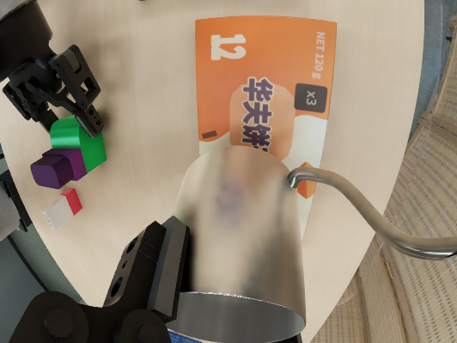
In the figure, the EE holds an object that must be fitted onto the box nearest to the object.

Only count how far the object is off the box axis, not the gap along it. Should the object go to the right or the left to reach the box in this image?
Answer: The right
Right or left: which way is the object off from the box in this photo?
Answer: It's off to the left.
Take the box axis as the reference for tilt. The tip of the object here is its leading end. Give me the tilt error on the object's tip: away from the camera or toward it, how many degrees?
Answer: Toward the camera, 6°
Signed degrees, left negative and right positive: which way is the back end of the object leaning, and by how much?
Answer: +9°
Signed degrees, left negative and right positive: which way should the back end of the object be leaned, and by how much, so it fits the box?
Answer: -9°
